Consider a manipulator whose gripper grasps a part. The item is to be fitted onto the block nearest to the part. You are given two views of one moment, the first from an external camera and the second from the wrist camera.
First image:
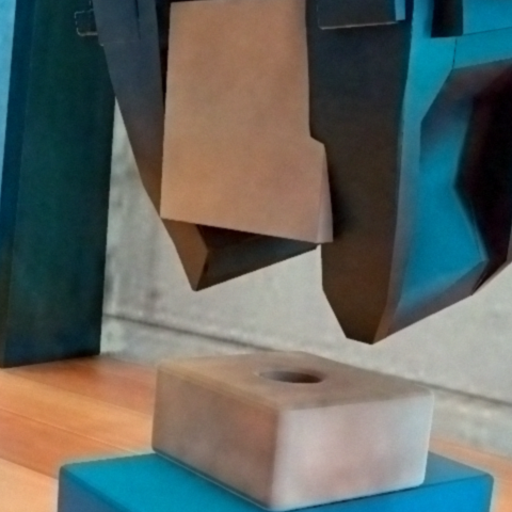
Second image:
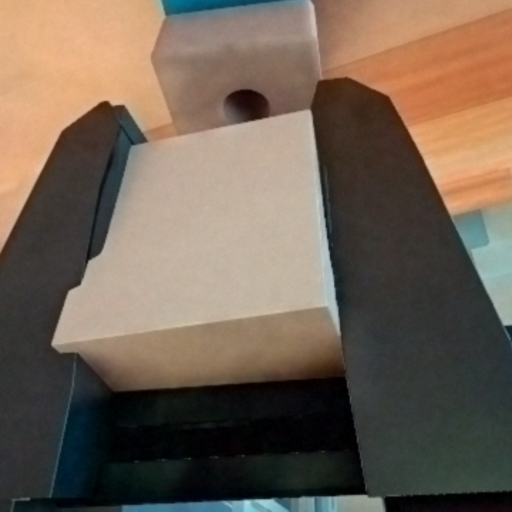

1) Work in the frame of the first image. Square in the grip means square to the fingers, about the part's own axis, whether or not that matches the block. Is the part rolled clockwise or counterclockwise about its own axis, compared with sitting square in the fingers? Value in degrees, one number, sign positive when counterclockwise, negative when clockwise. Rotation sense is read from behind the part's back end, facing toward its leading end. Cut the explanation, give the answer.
6
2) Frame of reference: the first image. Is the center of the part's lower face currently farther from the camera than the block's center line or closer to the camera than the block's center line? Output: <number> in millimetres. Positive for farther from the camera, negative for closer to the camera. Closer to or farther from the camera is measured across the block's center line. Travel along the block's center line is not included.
-0.2
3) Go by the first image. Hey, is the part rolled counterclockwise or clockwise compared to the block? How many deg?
Counterclockwise, 7°
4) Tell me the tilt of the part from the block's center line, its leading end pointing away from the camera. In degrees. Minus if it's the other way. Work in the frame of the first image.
1
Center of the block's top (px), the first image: [293, 373]
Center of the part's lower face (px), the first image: [305, 227]
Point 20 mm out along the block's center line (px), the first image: [306, 233]
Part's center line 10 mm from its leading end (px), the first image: [312, 154]
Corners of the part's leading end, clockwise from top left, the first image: [159, 217], [298, 216], [455, 237], [316, 243]
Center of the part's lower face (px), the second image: [239, 192]
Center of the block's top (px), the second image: [245, 108]
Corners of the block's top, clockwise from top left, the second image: [145, 53], [317, 32], [330, 154], [187, 169]
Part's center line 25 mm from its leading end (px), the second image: [229, 351]
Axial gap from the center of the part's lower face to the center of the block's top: 20.9 mm
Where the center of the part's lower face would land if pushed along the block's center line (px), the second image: [245, 109]
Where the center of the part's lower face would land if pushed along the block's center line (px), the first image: [292, 373]
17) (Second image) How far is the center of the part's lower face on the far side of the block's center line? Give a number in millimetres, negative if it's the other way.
0.2
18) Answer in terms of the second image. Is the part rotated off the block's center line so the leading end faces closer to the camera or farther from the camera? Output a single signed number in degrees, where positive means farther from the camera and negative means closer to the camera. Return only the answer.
-1
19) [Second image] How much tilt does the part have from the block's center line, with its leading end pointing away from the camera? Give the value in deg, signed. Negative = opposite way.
-1
